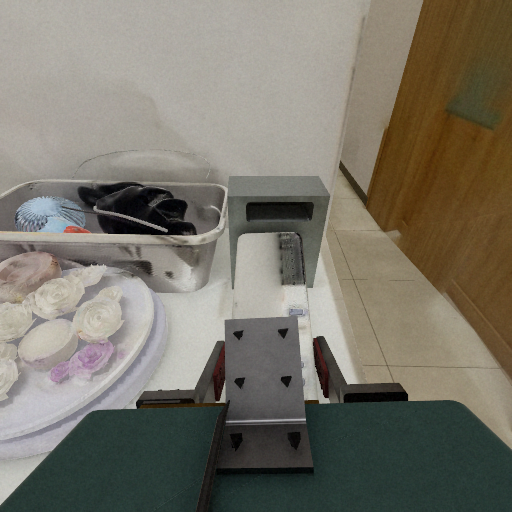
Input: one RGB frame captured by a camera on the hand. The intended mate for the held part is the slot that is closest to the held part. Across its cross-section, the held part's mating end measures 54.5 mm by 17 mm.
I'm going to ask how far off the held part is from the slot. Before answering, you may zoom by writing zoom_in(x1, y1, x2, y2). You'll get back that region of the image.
zoom_in(150, 190, 320, 360)
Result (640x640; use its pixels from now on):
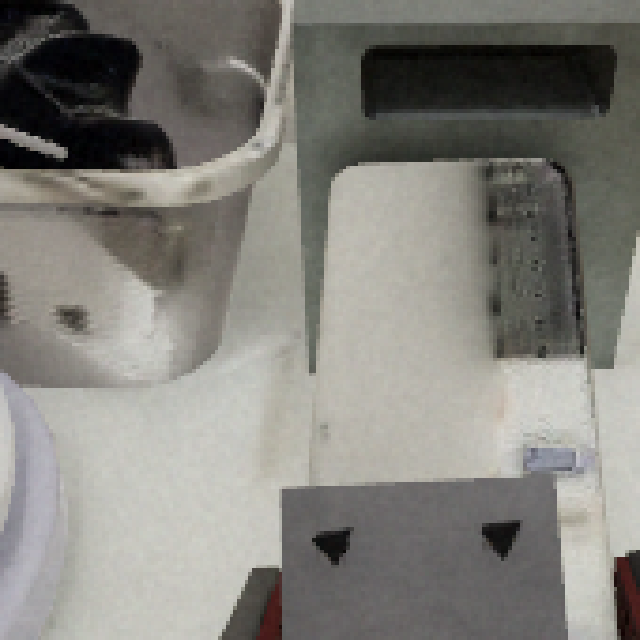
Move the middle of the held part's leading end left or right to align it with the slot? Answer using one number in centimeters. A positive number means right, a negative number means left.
1.20
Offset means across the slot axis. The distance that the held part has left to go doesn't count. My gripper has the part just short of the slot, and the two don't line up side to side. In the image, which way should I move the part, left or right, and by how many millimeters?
Right, 12.0 mm
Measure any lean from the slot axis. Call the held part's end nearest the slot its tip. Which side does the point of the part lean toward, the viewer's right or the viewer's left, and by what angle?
The viewer's right, 7°
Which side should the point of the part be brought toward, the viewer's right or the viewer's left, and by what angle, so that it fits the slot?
The viewer's left, 7°
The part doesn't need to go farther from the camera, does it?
No, it doesn't.
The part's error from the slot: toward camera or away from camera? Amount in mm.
Away from camera, 19.0 mm.
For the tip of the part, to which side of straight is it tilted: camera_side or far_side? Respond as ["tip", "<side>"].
["tip", "camera_side"]
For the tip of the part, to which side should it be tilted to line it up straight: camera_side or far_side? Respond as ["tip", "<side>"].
["tip", "far_side"]
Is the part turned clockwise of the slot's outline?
No.
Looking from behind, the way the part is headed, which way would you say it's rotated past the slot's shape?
Counterclockwise.
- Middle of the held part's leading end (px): (451, 176)
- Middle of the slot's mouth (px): (488, 83)
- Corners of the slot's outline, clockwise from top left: (361, 46), (619, 44), (608, 118), (362, 120)
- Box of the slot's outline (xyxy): [361, 44, 619, 120]
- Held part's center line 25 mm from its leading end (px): (452, 270)
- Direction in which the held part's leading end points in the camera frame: [0.01, -0.85, 0.53]
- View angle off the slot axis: 29°
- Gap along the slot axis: 0.52 cm
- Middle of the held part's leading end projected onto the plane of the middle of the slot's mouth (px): (449, 164)
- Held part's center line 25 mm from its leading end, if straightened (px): (461, 242)
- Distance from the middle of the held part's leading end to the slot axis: 2.24 cm
